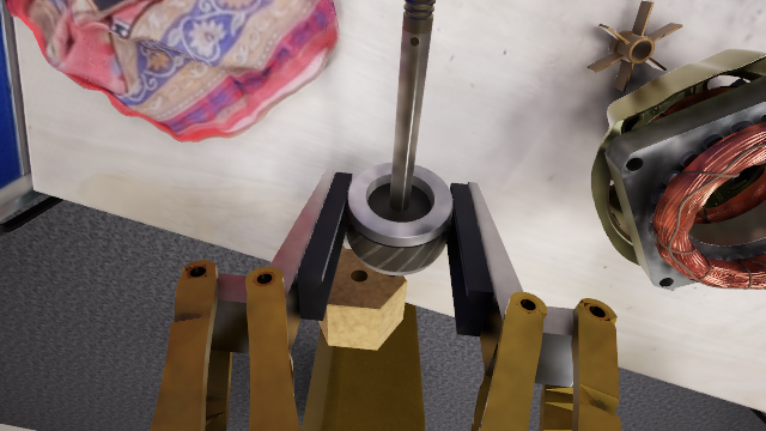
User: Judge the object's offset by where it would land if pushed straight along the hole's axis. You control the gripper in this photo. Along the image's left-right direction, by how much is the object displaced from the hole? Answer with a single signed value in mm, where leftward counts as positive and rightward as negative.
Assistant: -16.8 mm

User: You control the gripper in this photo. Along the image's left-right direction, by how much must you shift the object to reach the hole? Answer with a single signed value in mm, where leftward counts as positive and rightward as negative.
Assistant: +16.8 mm

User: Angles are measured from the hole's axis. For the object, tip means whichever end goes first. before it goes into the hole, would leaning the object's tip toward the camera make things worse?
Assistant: no

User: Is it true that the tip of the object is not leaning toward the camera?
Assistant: Yes

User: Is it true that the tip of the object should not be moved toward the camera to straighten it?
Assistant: No
